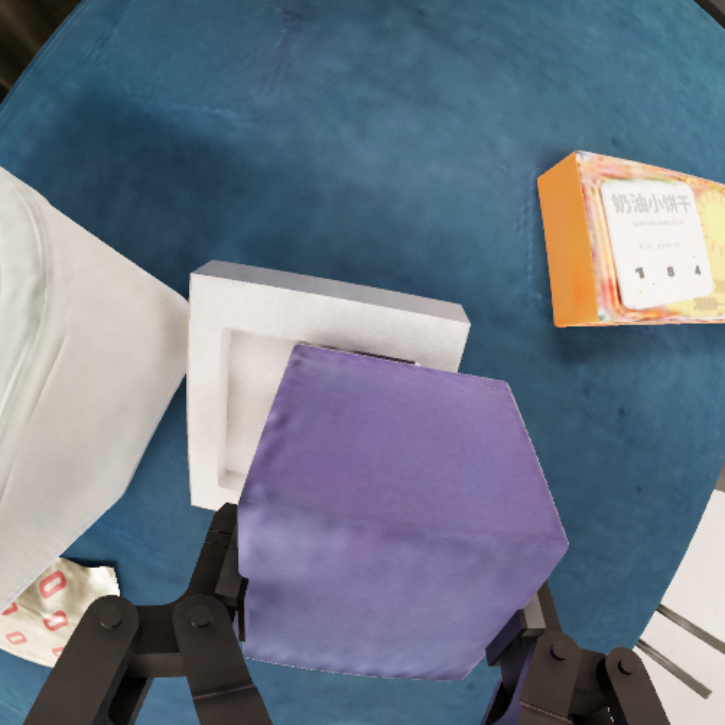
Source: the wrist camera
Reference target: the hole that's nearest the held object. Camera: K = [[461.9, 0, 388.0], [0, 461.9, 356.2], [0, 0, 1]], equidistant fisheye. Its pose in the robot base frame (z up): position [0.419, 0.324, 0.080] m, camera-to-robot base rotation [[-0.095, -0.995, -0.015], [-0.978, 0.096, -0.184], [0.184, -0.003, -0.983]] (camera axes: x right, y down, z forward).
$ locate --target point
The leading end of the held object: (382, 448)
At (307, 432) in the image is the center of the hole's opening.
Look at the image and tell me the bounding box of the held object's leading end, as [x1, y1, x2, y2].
[278, 340, 508, 526]
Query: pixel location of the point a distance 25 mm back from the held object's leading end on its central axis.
(381, 498)
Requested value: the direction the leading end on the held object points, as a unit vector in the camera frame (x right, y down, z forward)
[0.00, -0.47, 0.88]
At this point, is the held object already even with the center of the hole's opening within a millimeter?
No
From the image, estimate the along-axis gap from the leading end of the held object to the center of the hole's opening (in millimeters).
11 mm
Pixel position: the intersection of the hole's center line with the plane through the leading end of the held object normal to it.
(302, 449)
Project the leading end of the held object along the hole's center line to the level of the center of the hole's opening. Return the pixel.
(382, 431)
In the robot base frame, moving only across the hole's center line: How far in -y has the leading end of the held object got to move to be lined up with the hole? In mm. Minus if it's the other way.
-28
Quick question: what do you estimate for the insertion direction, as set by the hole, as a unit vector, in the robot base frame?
[0.38, -0.20, -0.90]
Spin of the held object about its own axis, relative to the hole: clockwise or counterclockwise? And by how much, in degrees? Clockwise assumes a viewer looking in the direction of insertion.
Clockwise, 1 degree
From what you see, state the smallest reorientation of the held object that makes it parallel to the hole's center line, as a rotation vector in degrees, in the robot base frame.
[1, 4, -1]
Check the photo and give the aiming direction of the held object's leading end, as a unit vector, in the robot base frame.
[0.45, -0.21, -0.87]
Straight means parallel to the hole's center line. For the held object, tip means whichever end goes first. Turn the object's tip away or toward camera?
away
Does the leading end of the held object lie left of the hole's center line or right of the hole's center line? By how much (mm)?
Right, 28 mm
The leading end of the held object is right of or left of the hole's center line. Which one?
Right
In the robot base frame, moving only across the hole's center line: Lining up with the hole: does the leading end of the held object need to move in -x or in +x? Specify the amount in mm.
+x, 2 mm
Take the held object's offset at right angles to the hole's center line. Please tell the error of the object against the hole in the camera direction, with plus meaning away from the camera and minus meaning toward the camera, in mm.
-5 mm
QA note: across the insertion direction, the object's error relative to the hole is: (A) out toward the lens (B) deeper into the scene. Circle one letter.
A
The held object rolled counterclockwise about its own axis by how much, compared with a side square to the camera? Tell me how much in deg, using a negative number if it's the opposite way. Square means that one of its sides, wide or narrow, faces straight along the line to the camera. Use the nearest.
-11
